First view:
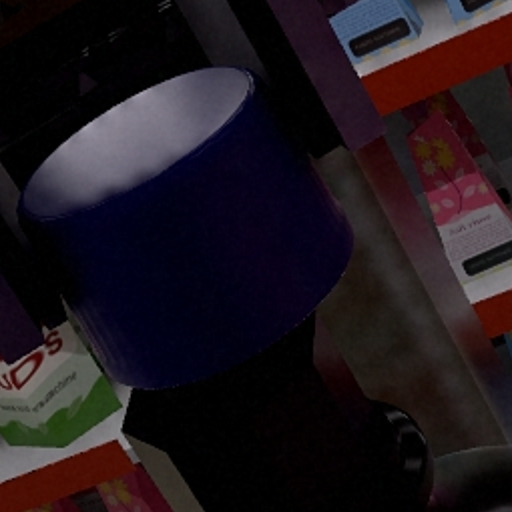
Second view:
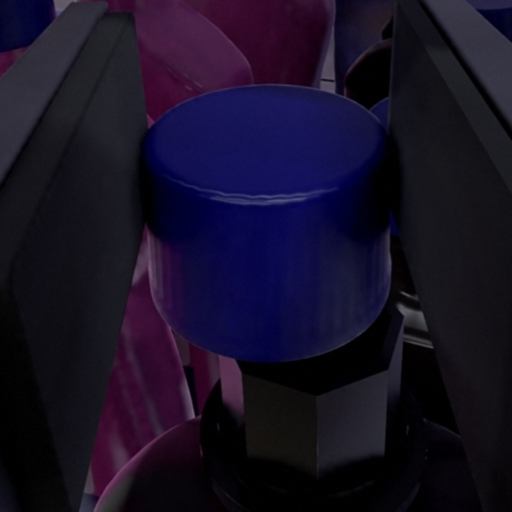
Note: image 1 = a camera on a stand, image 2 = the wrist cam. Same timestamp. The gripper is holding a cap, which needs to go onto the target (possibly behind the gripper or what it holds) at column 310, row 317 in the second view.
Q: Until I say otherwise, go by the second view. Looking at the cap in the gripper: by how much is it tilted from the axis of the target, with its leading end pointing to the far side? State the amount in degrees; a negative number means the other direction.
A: 1
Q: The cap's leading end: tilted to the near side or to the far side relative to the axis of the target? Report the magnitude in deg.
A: Far side, 1°
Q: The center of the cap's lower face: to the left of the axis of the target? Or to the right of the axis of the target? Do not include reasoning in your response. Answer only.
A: Left
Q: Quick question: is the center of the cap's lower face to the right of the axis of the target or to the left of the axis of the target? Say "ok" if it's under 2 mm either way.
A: Left
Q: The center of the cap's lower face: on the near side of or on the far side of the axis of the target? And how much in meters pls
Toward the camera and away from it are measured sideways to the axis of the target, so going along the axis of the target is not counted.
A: 0.000 m
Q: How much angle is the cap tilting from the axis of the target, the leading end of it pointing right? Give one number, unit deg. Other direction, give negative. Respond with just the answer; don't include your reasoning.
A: 0
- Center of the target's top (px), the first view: [219, 371]
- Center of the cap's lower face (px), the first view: [227, 292]
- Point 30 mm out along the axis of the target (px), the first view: [71, 131]
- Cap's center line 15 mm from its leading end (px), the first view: [154, 172]
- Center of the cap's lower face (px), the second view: [269, 270]
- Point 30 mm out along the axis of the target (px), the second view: [307, 96]
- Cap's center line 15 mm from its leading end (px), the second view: [265, 162]
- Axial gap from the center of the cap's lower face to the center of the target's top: 0.007 m
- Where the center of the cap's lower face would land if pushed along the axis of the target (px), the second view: [271, 317]
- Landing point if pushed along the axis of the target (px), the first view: [259, 347]
